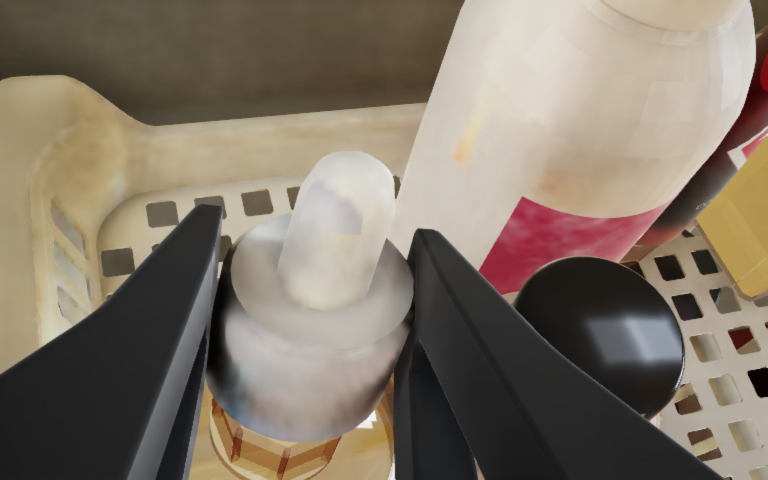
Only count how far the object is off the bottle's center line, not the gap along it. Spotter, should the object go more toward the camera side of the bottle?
Yes
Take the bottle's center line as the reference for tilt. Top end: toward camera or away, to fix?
toward
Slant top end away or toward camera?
toward
